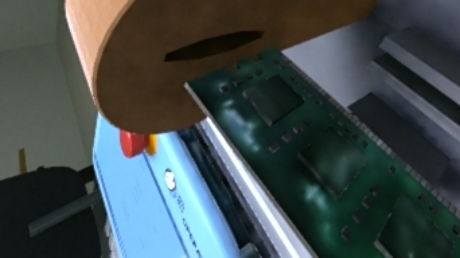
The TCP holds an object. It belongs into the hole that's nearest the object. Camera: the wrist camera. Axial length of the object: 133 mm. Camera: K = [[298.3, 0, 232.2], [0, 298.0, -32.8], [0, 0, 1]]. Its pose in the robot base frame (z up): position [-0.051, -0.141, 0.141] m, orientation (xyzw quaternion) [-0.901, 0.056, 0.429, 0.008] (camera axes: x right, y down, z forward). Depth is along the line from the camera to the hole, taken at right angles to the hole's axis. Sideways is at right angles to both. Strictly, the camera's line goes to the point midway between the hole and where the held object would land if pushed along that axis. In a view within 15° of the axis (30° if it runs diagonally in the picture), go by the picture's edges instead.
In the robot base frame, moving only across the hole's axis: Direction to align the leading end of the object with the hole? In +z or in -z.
-z

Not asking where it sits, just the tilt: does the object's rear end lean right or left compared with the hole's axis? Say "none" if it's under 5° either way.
none

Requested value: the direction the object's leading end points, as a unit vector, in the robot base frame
[-0.82, 0.57, 0.09]

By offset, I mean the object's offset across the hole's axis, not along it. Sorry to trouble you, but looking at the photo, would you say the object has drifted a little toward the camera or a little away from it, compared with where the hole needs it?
toward

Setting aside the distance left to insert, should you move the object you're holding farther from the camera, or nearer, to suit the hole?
Farther

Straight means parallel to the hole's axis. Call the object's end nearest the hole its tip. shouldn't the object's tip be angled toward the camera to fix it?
no

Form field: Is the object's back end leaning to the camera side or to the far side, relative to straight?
The back end leans 4° to the far side.

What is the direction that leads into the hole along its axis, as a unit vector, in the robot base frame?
[-0.83, 0.56, 0.00]
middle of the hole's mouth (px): (220, 44)
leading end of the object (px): (235, 62)
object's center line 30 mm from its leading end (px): (343, 175)
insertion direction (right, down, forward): [-0.57, -0.47, 0.68]
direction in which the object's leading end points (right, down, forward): [-0.63, -0.48, 0.61]
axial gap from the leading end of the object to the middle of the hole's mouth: 9.1 mm
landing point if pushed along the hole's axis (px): (215, 39)
